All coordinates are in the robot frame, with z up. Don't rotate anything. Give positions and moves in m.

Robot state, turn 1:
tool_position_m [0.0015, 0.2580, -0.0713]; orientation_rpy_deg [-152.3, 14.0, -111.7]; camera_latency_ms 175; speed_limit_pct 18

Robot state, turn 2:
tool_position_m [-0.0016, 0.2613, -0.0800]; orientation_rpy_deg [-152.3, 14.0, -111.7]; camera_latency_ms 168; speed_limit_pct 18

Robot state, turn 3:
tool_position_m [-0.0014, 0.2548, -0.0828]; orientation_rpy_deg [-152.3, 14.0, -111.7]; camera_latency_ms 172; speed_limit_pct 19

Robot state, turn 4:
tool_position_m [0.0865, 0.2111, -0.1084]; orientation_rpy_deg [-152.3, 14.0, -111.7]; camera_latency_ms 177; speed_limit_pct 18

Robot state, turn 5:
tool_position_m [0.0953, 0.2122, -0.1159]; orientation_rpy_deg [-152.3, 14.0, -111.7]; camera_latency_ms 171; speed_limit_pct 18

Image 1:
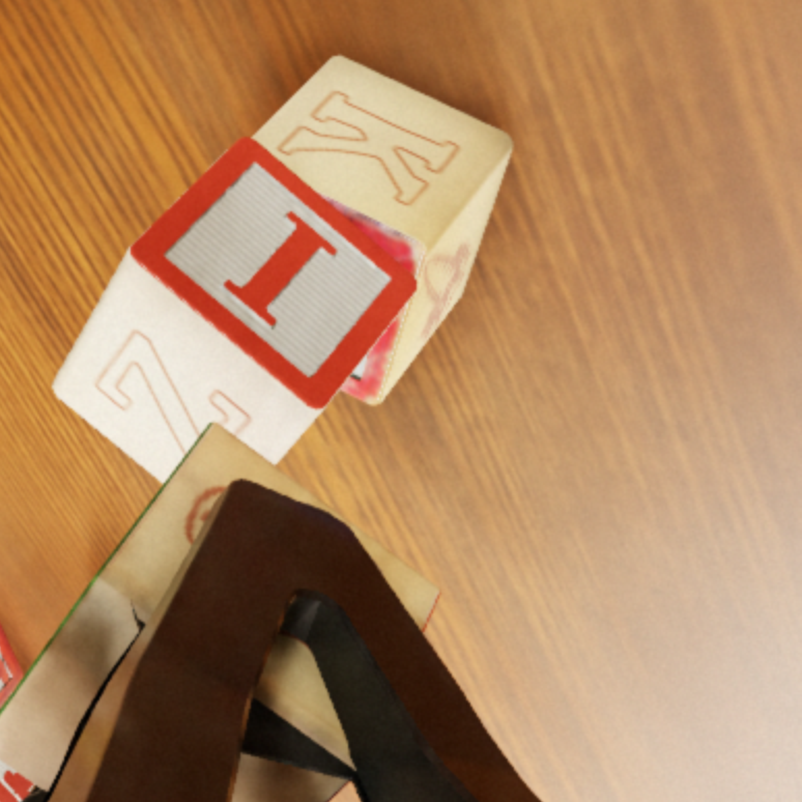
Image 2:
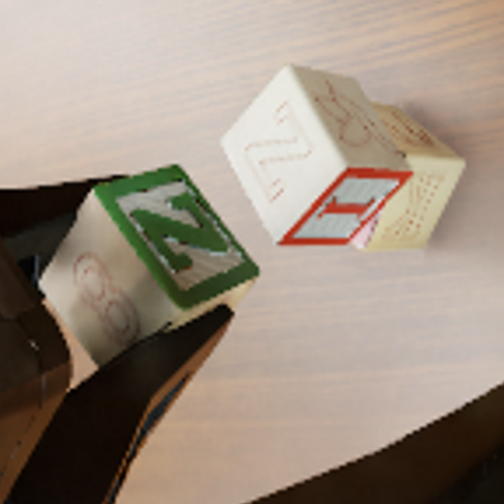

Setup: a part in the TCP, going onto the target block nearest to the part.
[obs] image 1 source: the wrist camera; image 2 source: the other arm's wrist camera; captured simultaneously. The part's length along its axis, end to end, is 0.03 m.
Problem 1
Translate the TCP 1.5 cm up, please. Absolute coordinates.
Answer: [0.0953, 0.2122, -0.1009]
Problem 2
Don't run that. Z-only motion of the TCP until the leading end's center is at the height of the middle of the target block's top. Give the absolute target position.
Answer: [0.0953, 0.2122, -0.1393]
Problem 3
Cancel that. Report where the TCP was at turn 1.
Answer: [0.0015, 0.2580, -0.0713]
